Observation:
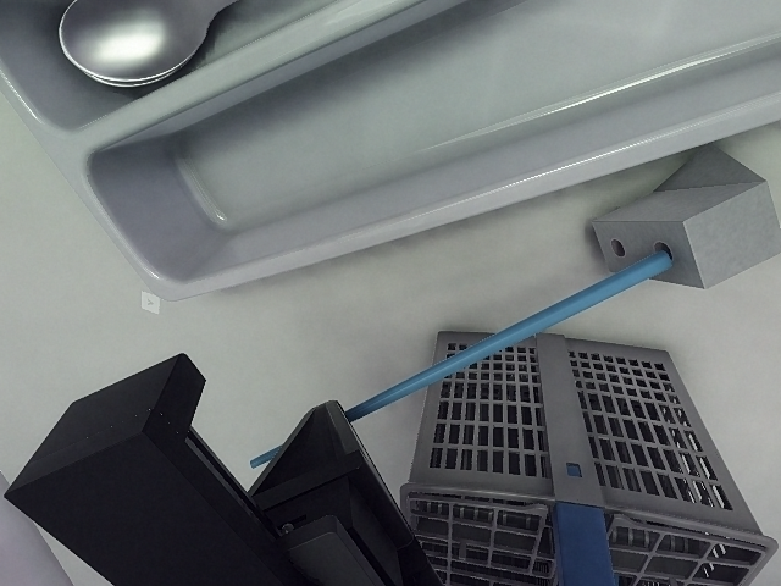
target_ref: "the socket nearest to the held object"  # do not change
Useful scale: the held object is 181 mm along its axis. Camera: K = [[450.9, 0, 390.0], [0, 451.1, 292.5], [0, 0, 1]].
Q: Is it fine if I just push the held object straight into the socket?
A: No. Move the held object 3 mm up in the image and 3 mm away from the camera. Then push it straight in.
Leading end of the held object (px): [665, 258]
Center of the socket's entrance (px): [663, 252]
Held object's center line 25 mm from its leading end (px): [610, 286]
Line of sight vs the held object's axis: 59°
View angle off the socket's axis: 58°
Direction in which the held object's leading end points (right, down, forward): [0.90, -0.44, 0.03]
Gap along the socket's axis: 2 mm
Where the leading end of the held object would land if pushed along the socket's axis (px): [670, 256]
